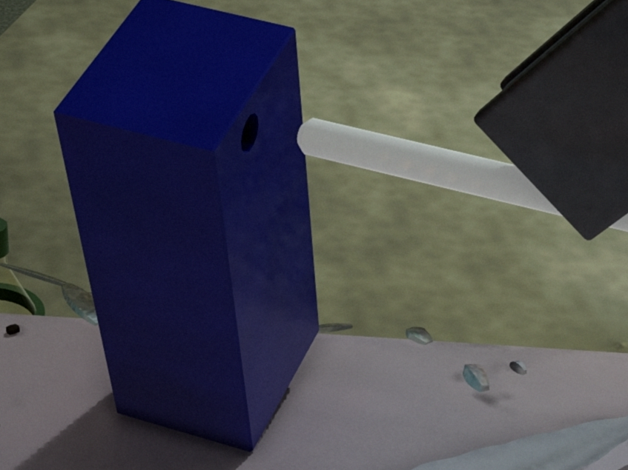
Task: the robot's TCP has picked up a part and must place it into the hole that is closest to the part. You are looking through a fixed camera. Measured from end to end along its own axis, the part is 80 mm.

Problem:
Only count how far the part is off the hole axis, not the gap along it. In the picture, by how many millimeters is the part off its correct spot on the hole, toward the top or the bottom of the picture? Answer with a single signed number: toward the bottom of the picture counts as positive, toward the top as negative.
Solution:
-2 mm
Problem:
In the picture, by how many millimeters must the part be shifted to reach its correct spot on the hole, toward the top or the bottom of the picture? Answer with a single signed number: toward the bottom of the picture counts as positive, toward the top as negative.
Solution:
+2 mm
